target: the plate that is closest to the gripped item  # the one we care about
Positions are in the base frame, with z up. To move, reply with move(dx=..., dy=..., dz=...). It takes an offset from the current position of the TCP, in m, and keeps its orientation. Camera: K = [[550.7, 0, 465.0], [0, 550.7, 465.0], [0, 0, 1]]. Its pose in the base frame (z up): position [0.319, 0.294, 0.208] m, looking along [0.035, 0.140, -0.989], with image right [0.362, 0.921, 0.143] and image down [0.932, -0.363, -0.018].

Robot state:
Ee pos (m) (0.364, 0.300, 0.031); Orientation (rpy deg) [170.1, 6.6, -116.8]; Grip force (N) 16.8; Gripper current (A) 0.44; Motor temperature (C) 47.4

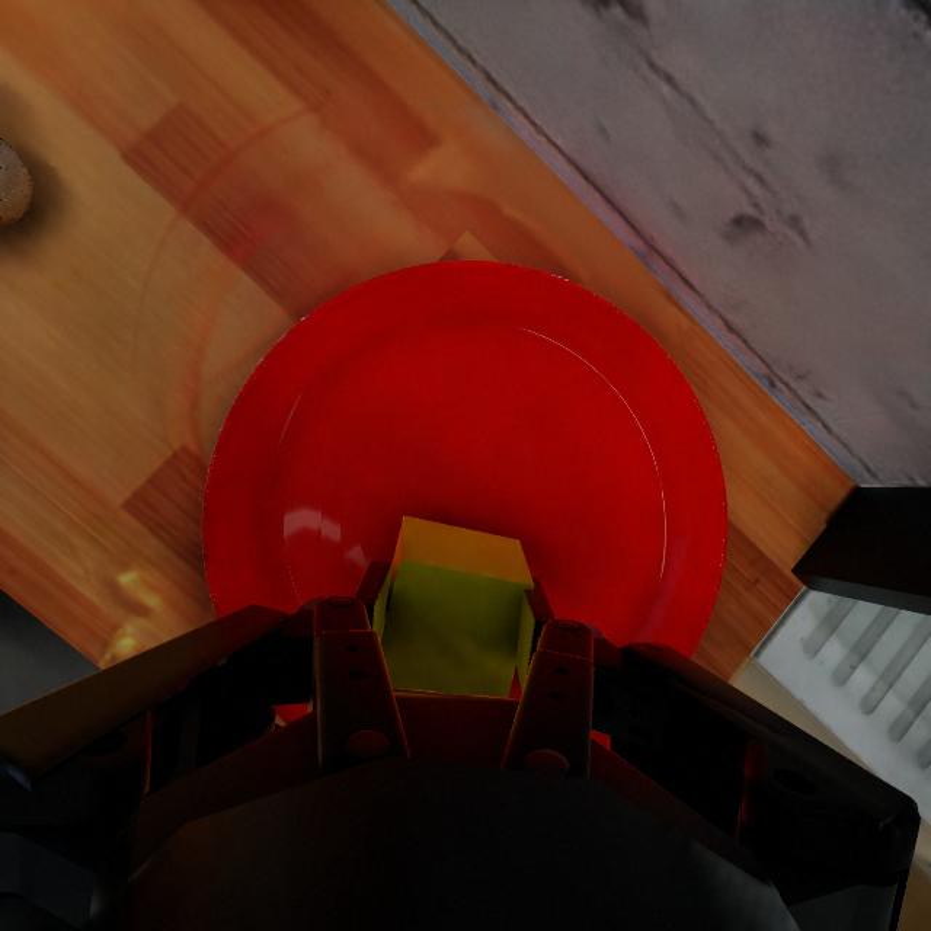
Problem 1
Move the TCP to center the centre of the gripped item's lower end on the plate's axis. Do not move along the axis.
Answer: move(dx=-0.015, dy=0.019, dz=0.000)
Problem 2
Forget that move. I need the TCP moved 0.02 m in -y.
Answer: move(dx=0.000, dy=-0.020, dz=0.000)
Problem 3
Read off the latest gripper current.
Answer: 0.44 A
